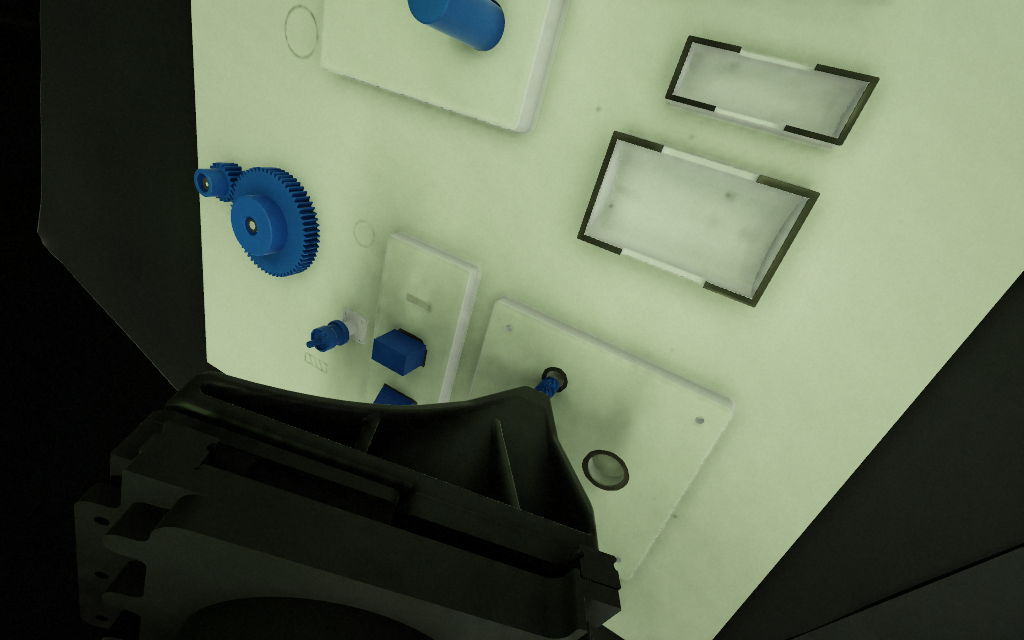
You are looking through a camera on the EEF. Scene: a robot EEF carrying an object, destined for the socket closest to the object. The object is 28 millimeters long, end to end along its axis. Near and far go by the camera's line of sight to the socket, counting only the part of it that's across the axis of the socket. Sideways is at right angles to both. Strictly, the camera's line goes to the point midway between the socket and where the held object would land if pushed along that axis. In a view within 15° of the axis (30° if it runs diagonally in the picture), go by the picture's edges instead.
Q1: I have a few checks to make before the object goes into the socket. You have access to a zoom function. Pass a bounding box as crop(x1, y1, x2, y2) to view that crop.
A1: crop(510, 330, 610, 430)
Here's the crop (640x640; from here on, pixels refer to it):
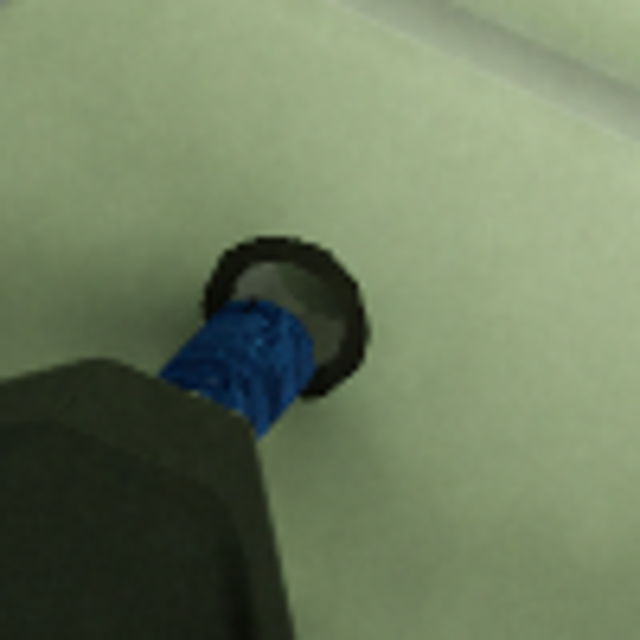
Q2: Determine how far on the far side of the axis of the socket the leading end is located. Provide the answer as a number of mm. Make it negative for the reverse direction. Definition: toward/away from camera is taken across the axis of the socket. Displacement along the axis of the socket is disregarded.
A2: +2.6
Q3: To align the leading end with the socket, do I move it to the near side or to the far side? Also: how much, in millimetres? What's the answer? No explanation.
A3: 2.6 mm to the near side
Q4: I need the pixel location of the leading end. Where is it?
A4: [261, 349]
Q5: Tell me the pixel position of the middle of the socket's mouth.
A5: [285, 318]
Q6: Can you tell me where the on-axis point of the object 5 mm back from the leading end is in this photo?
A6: [235, 378]
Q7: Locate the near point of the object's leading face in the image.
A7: [293, 311]
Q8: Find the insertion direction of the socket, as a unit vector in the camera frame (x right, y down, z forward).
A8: [0.43, -0.29, 0.85]
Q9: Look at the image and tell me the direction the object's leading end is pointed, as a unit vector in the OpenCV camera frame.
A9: [0.45, -0.29, 0.85]
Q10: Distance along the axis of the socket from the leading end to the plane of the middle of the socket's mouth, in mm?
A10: 1.1 mm
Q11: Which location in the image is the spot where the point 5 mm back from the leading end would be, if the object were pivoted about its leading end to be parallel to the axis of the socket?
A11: [236, 378]
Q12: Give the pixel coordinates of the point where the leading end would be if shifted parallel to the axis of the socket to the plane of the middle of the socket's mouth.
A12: [266, 342]
